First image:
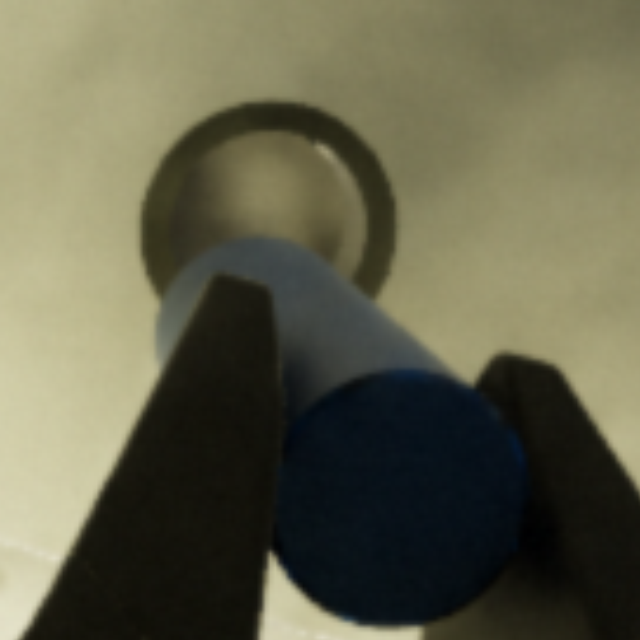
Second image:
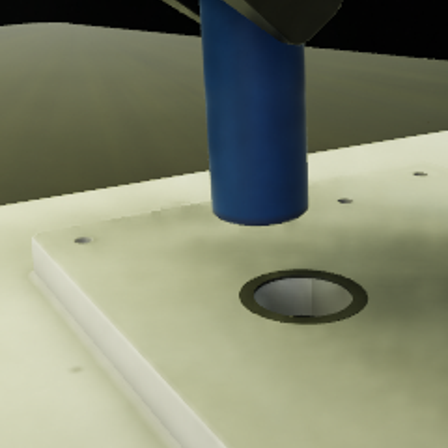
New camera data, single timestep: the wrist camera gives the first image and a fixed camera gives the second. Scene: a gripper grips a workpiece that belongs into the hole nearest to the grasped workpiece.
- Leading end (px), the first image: [255, 335]
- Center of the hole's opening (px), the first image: [269, 230]
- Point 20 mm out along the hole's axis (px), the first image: [321, 264]
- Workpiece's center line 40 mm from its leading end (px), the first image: [366, 463]
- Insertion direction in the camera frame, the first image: [-0.15, -0.12, 0.98]
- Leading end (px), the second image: [260, 209]
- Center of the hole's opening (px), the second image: [303, 294]
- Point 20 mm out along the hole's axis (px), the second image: [303, 184]
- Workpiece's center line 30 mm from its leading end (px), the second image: [252, 29]
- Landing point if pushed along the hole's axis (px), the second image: [260, 299]
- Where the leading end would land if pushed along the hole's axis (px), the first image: [217, 302]
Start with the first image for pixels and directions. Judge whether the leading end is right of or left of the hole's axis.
Left
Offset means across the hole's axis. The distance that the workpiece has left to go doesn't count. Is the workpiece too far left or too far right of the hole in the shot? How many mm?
Left, 4 mm
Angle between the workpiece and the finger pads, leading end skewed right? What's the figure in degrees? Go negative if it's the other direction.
0.4
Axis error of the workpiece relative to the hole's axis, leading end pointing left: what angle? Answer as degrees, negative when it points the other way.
-1.1
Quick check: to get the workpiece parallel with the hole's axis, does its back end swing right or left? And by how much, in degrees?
Right, 1.1 degrees
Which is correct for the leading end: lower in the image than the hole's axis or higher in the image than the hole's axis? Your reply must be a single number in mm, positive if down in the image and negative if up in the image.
6
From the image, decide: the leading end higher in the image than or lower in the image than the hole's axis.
Lower
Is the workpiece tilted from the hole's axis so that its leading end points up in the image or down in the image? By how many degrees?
Up, 1.9 degrees
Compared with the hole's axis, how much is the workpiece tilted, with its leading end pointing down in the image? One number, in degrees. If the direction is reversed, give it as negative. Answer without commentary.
-1.9
